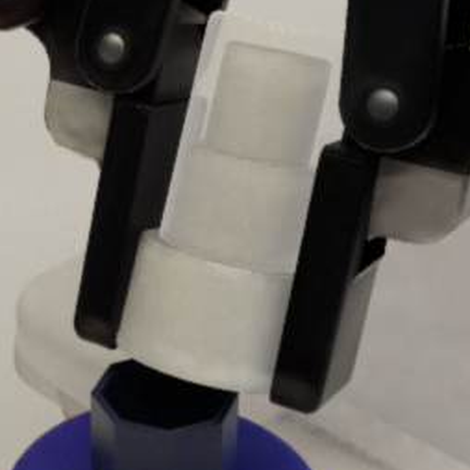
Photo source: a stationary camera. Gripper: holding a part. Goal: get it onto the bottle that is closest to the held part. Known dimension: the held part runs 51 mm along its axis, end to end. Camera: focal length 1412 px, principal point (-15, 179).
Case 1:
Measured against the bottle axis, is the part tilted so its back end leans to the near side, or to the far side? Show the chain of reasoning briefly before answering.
If it were straight, the part would be seen about 57° from end-on
It's seen about 76° from end-on
Its back end leans 76 - 57 = 19° to the far side, so its bottom points to the near side
Final answer: Far side
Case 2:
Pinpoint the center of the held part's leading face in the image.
(207, 362)
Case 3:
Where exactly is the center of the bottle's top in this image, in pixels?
(164, 392)
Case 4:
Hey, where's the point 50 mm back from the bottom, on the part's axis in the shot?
(284, 31)
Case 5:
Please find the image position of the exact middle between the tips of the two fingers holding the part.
(210, 364)
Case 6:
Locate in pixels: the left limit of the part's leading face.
(115, 340)
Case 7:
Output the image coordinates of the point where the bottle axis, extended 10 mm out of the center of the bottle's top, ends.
(164, 335)
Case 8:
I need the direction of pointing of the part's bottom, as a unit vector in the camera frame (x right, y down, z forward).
[-0.20, 0.97, 0.15]
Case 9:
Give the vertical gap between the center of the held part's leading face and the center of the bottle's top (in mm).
5.4 mm
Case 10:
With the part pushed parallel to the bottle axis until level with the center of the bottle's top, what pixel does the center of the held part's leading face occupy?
(206, 392)
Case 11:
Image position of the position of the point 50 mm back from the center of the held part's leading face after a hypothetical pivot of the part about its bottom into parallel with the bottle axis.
(215, 46)
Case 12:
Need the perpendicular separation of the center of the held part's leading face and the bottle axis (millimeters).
6.3 mm
